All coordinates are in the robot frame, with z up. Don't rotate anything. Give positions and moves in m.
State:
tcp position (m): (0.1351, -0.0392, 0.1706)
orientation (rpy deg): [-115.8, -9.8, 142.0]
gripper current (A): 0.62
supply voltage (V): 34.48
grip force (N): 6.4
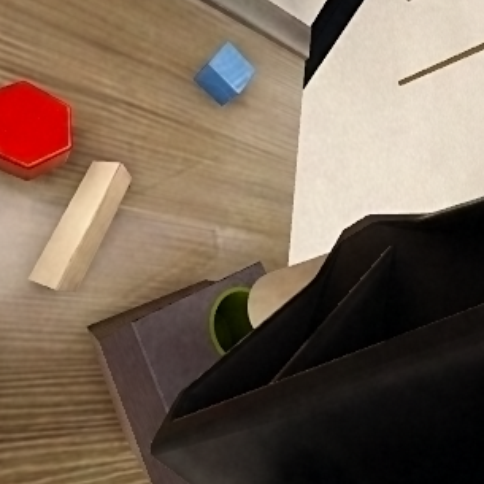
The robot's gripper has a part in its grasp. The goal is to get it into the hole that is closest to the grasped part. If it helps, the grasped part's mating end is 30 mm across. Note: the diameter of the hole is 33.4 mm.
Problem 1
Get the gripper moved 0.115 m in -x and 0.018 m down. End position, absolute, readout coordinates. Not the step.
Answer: (0.0201, -0.0392, 0.1526)
